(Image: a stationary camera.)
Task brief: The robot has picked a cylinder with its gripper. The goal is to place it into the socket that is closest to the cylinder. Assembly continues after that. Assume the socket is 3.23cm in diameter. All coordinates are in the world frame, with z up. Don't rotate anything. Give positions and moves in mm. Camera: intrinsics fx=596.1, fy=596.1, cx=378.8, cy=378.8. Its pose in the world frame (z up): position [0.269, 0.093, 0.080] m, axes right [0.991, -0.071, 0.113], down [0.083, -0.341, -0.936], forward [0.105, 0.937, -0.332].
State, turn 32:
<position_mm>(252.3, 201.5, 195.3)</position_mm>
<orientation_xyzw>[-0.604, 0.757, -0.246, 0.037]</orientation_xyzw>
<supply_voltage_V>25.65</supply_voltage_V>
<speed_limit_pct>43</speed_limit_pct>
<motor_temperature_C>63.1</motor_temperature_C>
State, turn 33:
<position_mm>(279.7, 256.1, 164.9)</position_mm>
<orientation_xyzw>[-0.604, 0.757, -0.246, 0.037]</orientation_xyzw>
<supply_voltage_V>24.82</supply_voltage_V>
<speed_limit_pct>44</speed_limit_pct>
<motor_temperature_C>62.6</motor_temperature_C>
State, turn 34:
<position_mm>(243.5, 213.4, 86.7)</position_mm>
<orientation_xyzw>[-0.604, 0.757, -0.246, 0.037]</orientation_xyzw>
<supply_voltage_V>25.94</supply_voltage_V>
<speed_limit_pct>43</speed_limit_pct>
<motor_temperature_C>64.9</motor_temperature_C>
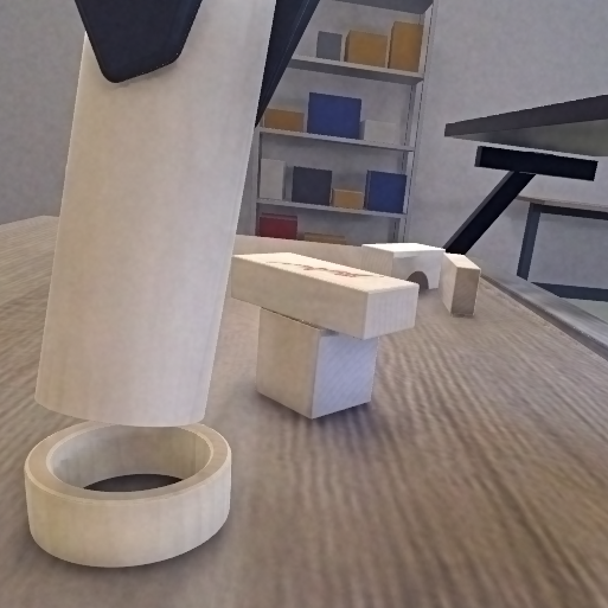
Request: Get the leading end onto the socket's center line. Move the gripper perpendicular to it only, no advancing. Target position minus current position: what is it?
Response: (-2.4, 13.0, 0.0)
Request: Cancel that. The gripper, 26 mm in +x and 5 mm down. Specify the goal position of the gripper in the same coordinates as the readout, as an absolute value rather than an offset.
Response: (269.5, 213.4, 81.7)
